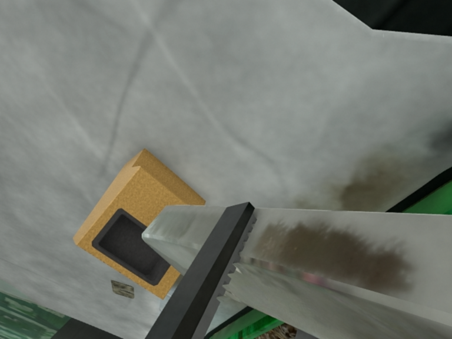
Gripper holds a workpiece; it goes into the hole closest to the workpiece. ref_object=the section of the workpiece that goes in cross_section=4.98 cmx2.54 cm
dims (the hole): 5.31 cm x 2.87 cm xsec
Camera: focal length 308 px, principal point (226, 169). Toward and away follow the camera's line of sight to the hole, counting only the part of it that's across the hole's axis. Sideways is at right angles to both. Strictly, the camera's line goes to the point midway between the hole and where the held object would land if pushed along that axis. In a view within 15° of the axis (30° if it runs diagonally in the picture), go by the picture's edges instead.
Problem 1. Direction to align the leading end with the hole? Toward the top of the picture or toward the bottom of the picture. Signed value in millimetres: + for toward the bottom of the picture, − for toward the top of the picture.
+16.0
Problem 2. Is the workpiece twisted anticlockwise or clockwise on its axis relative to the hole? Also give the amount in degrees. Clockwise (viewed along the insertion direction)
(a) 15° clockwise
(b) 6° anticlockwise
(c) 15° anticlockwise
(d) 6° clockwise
d
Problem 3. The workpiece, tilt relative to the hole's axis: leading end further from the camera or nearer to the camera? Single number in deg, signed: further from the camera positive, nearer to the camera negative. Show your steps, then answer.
If it were straight, the workpiece would be seen about 23° from end-on
It's seen about 25° from end-on
Its back end leans 25 - 23 = 2° further from the camera, so its leading end points nearer to the camera
Final answer: -2
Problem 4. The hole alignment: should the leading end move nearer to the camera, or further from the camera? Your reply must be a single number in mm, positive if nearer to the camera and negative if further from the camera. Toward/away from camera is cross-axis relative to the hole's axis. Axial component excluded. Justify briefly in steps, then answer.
Leading end at (175, 242), hole at (138, 248)
Gap along the axis ≈ 42.9 mm
Pushed straight in, it lands at (155, 233)
Its miss has a component of 7.4 px further from the camera
Scale that way ≈ 1.23 px/mm
Offset = 7.4 / 1.23 = 6.0 mm
Final answer: +6.0
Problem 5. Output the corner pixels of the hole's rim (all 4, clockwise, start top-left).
(122, 212), (174, 250), (153, 282), (96, 245)
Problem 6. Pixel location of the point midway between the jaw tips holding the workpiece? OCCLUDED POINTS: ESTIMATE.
(285, 258)
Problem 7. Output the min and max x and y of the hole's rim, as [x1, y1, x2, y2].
[96, 212, 174, 282]
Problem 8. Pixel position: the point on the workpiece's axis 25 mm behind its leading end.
(192, 247)
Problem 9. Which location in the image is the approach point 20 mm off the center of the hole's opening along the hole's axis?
(145, 253)
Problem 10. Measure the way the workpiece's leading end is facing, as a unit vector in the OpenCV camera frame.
[-0.55, 0.08, 0.83]
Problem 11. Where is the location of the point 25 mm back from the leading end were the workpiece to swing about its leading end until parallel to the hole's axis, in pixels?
(190, 249)
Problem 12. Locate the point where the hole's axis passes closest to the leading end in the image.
(155, 260)
